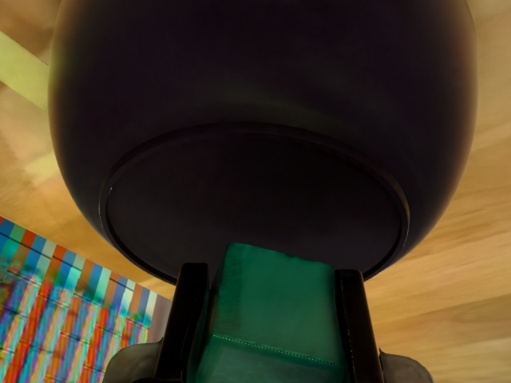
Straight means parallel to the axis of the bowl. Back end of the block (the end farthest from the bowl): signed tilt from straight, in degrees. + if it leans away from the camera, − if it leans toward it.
-17.6°

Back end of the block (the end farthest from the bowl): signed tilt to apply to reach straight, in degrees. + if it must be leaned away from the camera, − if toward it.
17.6°

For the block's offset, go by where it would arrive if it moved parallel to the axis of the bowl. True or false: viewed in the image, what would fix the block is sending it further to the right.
False

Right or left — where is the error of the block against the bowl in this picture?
Right

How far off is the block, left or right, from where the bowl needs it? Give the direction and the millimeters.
7 mm right

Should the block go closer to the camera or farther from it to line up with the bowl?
Farther

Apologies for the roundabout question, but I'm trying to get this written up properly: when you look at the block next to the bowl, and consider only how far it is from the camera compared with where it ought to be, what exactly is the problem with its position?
It's too close to the camera

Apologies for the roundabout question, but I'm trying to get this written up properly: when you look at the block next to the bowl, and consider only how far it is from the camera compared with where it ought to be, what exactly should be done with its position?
Move it farther from the camera

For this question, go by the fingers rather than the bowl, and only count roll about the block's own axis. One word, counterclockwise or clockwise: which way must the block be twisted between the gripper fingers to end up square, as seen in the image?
counterclockwise

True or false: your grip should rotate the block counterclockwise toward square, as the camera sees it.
True

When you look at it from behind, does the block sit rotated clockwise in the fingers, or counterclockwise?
clockwise
